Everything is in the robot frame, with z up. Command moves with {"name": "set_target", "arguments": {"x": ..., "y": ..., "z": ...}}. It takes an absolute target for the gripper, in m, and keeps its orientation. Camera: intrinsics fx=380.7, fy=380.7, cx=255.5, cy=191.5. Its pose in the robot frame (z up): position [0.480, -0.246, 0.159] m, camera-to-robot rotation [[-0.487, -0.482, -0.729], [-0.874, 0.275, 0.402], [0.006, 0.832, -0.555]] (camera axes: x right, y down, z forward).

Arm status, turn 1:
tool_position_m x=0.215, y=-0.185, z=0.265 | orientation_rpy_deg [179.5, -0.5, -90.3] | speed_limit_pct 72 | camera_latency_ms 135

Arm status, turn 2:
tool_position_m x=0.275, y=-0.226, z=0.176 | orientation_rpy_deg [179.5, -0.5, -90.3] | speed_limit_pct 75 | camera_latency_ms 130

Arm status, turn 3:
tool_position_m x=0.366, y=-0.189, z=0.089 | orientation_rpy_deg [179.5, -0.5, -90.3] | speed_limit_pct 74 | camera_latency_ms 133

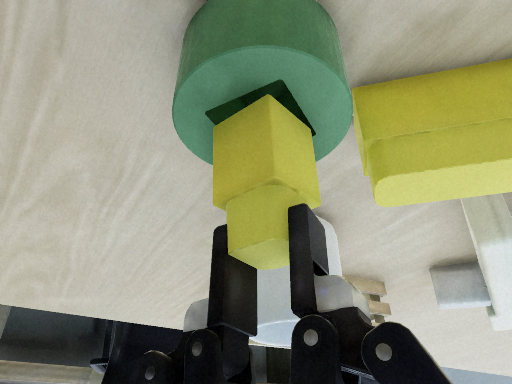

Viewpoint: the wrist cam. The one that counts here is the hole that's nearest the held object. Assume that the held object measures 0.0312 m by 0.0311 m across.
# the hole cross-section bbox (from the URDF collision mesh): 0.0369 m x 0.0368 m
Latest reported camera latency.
133 ms
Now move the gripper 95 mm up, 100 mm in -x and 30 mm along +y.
{"name": "set_target", "arguments": {"x": 0.266, "y": -0.159, "z": 0.184}}
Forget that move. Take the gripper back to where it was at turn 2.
{"name": "set_target", "arguments": {"x": 0.275, "y": -0.226, "z": 0.176}}
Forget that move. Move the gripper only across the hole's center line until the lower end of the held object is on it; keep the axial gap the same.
{"name": "set_target", "arguments": {"x": 0.367, "y": -0.189, "z": 0.089}}
